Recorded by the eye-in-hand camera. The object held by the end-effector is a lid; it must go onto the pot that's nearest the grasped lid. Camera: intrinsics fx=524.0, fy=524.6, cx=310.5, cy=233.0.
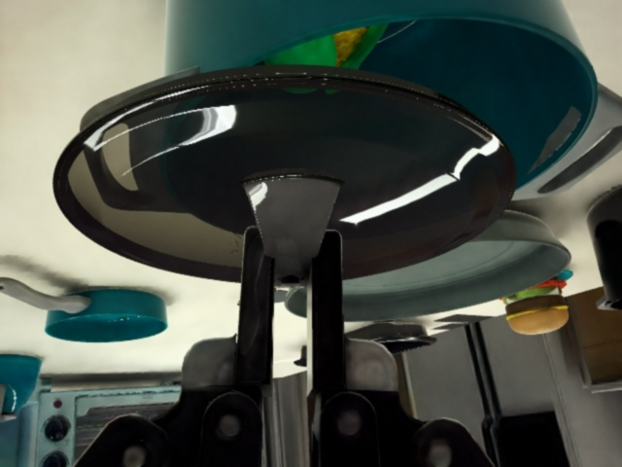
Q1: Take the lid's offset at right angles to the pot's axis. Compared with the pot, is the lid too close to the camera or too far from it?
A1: Too close
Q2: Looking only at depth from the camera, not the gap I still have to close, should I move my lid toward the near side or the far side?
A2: Toward the far side.
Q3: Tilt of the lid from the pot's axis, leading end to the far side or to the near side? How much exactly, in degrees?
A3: 2° to the far side
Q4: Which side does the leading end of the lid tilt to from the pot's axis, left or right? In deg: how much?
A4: 4° right
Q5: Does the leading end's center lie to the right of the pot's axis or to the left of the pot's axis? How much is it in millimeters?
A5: 24 mm left
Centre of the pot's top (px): (373, 169)
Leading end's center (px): (289, 202)
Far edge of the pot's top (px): (371, 238)
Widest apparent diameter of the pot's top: 445 px
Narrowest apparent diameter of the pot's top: 214 px
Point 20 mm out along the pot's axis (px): (385, 236)
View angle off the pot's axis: 63°
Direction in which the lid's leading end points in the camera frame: [-0.04, -0.92, 0.39]
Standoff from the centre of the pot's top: 8 mm
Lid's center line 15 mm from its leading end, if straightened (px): (295, 255)
